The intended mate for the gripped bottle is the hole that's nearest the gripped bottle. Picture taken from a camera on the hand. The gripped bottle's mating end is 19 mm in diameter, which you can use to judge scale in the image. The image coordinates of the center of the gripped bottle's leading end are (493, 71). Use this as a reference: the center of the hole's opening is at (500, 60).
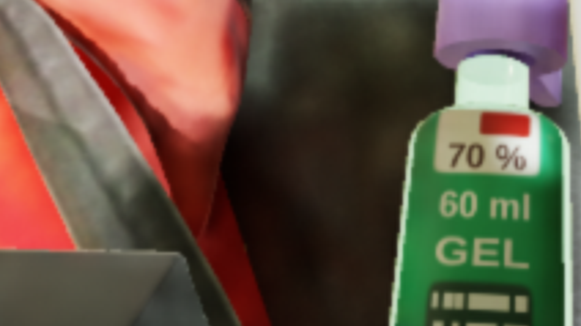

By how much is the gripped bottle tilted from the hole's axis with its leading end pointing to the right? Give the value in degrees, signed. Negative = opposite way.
0
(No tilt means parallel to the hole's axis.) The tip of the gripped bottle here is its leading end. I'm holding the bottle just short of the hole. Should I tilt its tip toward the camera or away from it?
Toward the camera.
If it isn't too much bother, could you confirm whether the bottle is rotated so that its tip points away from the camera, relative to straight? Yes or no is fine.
Yes
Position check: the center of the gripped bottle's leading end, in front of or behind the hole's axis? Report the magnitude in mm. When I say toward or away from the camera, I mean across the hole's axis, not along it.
Can't tell exactly from this view: probably between 9.0 mm in front and 2.0 mm behind. I'd look again from closer, or from another side.
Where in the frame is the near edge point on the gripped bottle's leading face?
(493, 55)
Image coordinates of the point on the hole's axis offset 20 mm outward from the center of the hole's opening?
(496, 133)
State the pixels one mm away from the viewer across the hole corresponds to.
1.1
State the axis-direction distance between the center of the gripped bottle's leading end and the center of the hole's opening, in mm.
4.3 mm
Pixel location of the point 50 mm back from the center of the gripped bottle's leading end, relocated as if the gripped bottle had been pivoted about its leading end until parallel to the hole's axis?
(481, 273)
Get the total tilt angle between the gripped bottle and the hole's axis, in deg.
9°
